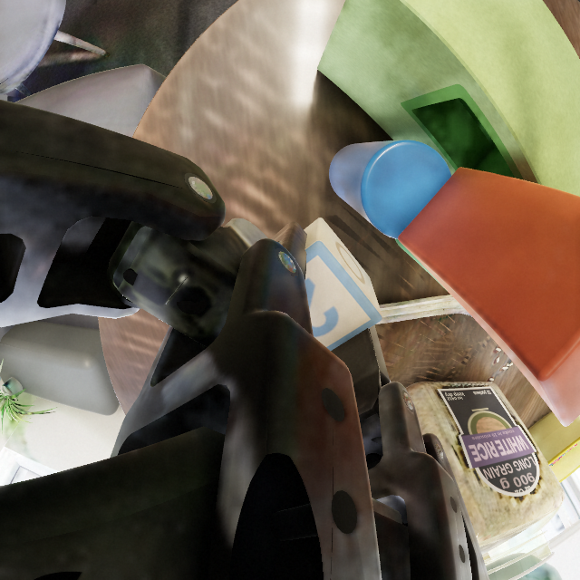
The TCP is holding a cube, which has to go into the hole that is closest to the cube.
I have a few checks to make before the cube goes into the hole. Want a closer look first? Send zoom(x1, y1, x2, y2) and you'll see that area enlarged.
zoom(230, 30, 580, 380)
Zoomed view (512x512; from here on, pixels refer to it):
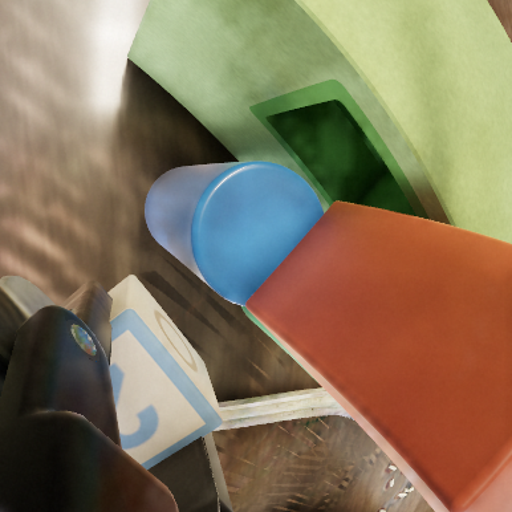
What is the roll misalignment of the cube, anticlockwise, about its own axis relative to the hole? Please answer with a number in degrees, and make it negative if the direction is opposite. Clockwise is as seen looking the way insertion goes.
6
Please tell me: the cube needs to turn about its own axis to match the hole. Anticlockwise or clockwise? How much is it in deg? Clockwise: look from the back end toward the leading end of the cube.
clockwise, 6°
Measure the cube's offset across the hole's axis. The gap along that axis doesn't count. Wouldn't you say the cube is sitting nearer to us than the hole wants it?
No
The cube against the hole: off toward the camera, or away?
away
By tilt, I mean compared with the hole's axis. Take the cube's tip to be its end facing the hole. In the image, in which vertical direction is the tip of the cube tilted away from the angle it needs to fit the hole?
Down
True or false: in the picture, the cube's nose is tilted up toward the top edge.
False
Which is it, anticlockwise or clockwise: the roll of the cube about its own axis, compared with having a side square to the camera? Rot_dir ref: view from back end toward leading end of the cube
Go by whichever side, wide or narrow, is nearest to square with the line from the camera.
clockwise
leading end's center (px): [176, 340]
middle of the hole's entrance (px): [343, 168]
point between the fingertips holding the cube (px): [118, 374]
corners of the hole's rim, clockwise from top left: [263, 117], [339, 98], [428, 238], [343, 216]
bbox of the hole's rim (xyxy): [263, 98, 428, 238]
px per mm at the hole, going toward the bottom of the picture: 4.9
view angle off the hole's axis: 65°
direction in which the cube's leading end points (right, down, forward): [0.75, -0.55, -0.36]
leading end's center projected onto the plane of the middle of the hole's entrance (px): [335, 175]
